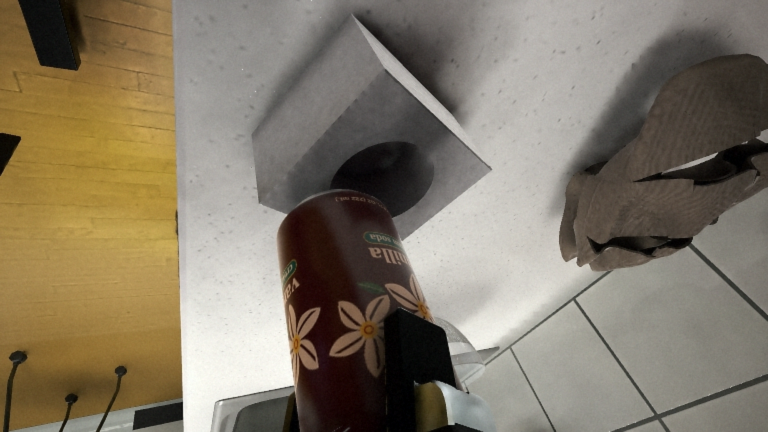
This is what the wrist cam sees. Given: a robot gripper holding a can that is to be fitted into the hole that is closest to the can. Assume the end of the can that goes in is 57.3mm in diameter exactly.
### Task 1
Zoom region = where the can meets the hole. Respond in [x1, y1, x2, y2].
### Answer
[90, 52, 470, 432]
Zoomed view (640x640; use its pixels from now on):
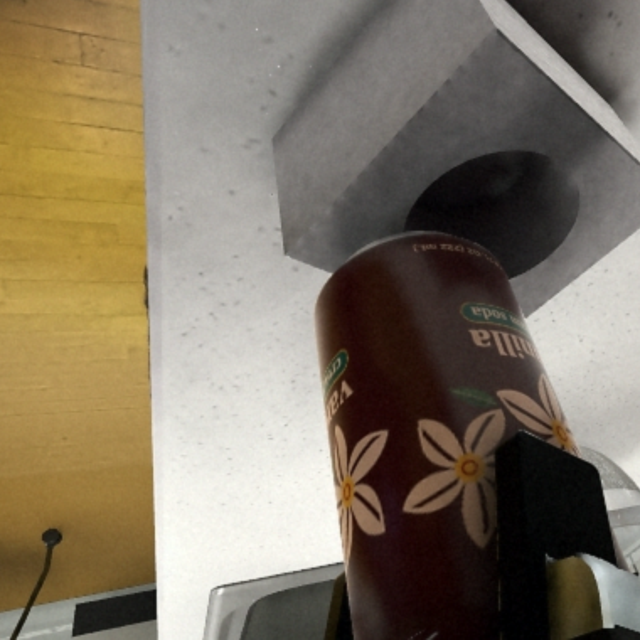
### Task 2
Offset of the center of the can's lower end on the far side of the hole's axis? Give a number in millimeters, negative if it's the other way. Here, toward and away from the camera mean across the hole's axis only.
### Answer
0.3
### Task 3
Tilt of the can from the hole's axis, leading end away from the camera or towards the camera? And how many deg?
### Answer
away, 1°
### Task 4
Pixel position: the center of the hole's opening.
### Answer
(493, 226)
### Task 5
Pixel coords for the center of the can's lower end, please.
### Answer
(408, 285)
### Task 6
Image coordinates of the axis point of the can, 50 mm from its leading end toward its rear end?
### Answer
(448, 433)
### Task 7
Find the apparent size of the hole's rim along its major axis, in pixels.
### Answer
185 px
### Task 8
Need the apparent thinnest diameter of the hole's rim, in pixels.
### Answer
125 px
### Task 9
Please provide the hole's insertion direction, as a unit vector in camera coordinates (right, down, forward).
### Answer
[-0.29, -0.73, 0.61]
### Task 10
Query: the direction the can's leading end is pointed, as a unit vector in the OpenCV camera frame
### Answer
[-0.29, -0.73, 0.62]
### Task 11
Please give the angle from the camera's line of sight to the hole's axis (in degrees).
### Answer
48°
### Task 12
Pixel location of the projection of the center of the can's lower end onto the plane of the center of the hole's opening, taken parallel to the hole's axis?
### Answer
(401, 258)
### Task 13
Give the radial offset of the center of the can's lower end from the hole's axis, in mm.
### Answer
31.0 mm
